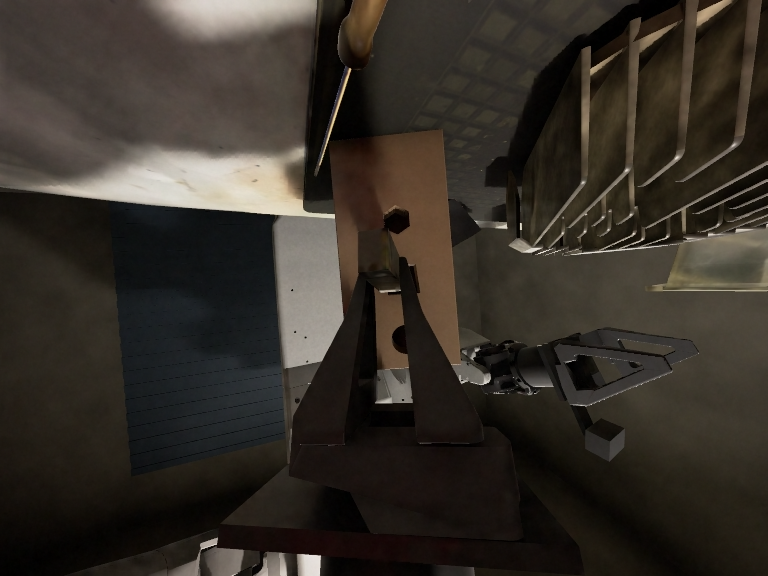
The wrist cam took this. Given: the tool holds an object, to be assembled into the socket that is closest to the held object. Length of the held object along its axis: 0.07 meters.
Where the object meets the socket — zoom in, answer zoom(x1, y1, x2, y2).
zoom(340, 230, 440, 330)
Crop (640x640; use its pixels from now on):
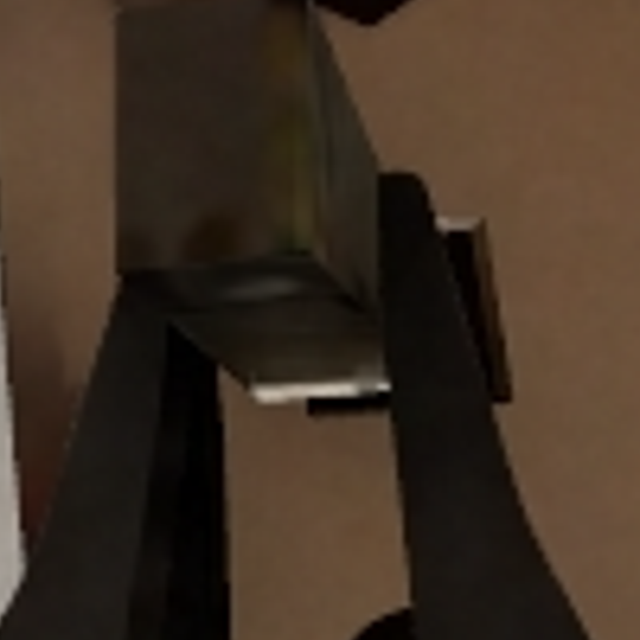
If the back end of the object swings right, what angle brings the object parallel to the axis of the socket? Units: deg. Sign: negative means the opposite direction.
7
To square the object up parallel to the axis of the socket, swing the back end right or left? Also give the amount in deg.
right, 7 deg
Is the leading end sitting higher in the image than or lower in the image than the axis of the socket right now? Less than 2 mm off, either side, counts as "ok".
ok
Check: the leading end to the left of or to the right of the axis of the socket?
left
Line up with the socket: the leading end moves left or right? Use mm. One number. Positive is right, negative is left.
6.7
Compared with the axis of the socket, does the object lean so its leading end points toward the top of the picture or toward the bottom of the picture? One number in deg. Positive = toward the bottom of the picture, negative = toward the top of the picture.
9
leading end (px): [332, 320]
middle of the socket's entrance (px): [393, 318]
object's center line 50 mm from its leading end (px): [251, 206]
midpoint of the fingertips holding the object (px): [286, 214]
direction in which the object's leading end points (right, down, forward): [0.15, 0.14, 0.98]
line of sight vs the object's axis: 12 deg
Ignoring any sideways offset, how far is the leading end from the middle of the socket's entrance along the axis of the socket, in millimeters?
Can't tell exactly from nearly end-on: roughly 0 to 12 mm. A side view would settle it.
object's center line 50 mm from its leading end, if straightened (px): [331, 307]
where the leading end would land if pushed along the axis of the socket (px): [332, 321]
